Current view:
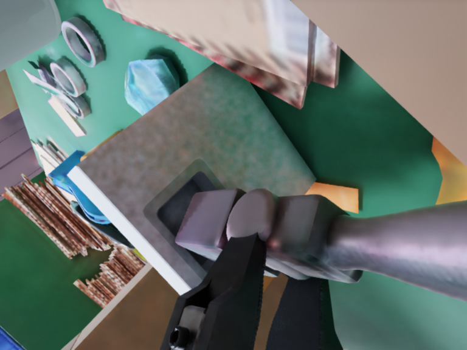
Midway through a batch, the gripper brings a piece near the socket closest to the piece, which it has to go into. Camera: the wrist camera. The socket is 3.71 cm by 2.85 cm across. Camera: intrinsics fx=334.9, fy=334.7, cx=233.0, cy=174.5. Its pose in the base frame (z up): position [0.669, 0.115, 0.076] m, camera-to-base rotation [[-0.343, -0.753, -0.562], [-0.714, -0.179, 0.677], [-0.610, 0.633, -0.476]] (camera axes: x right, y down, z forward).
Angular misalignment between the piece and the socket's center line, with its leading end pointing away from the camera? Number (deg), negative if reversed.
-5

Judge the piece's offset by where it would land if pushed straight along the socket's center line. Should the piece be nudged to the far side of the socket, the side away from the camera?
No

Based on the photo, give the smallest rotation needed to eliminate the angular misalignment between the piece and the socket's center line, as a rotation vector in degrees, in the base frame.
[-3, -1, 4]

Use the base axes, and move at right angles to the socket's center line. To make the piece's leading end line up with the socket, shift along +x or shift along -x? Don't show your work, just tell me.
+x

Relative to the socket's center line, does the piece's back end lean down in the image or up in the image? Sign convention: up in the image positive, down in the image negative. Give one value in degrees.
-1

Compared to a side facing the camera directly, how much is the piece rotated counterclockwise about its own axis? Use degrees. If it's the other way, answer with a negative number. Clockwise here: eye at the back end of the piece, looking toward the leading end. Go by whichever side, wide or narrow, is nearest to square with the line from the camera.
-20

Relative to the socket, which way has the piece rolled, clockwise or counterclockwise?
counterclockwise

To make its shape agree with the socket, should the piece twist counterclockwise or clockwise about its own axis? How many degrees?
22 degrees clockwise

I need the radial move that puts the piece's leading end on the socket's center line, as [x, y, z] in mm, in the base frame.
[4.2, 1.7, -0.9]

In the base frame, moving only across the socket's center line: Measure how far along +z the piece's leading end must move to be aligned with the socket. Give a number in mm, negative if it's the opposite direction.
-1

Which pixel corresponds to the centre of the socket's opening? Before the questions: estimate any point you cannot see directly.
(205, 222)

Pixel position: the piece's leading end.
(212, 231)

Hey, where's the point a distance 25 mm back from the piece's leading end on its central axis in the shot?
(248, 233)

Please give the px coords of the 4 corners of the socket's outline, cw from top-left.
(153, 213), (200, 168), (249, 229), (210, 276)

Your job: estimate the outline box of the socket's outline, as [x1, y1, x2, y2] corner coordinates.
[153, 168, 249, 276]

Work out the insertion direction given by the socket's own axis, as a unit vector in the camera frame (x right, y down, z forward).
[-0.53, 0.12, 0.84]

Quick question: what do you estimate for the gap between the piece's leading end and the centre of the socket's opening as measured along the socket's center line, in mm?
1

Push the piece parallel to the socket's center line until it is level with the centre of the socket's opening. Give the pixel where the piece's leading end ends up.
(210, 231)

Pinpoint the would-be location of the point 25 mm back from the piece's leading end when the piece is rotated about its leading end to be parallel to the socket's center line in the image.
(244, 232)

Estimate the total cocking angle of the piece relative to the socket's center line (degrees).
5
